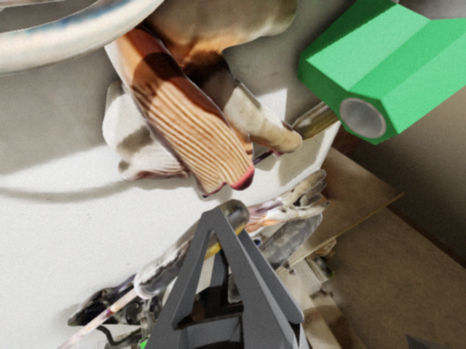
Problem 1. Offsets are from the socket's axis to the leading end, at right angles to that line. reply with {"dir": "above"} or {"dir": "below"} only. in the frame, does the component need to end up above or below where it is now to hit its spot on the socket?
{"dir": "below"}
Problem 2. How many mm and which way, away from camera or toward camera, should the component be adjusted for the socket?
1.8 mm away from the camera.
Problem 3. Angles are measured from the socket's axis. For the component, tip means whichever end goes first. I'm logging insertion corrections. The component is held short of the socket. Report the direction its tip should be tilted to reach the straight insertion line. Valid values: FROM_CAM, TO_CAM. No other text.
TO_CAM
